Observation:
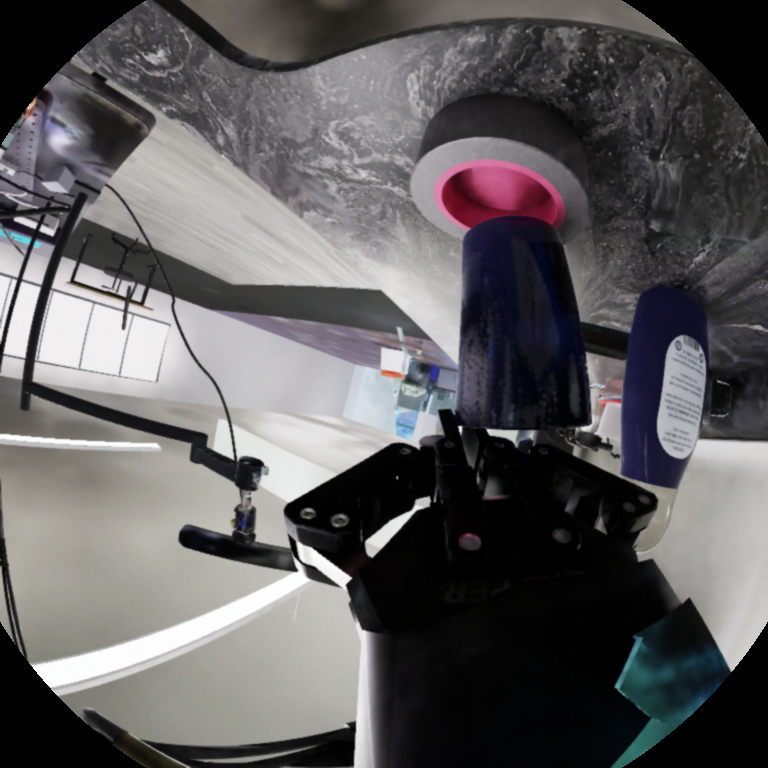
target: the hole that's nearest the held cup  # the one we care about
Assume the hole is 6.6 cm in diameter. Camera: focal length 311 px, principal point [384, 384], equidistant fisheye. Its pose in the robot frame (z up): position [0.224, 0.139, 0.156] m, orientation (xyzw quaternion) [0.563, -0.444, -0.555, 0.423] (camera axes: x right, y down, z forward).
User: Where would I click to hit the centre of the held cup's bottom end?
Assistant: [511, 240]
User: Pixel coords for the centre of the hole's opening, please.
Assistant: [498, 206]
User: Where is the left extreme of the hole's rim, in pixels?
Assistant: [441, 198]
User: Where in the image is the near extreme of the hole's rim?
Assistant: [501, 167]
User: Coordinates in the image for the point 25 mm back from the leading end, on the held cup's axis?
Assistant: [516, 278]
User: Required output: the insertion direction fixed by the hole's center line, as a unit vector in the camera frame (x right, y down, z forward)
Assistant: [0.25, -0.97, 0.03]
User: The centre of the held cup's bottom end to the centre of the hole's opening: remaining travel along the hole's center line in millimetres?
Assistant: 9.9 mm
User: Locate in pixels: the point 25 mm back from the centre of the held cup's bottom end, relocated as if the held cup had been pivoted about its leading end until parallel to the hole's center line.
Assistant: [506, 276]
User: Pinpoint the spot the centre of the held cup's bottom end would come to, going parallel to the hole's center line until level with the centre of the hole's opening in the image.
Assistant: [512, 227]
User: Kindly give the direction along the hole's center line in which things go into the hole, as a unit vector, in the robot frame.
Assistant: [0.00, 0.00, -1.00]
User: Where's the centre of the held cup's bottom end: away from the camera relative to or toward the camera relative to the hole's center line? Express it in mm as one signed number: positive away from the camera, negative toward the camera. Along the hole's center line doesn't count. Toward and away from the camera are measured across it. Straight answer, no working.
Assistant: 18.5
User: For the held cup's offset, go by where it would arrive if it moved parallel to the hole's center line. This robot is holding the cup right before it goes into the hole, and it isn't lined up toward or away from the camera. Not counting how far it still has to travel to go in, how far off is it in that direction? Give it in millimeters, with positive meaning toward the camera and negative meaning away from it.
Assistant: -18.5 mm
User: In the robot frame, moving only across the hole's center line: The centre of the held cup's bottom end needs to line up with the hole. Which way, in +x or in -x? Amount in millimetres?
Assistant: 15.2 mm +x
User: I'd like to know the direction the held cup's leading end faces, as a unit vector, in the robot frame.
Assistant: [-0.02, 0.24, -0.97]
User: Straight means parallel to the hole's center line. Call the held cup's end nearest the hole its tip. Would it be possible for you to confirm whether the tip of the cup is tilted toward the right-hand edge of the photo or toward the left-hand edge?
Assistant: It is tilted toward the left-hand edge.
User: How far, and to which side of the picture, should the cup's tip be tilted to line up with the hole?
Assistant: 14° to the right
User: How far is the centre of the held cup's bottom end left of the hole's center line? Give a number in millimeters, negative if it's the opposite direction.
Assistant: -9.7
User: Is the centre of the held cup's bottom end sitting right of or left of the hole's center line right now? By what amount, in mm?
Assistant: 9.7 mm right
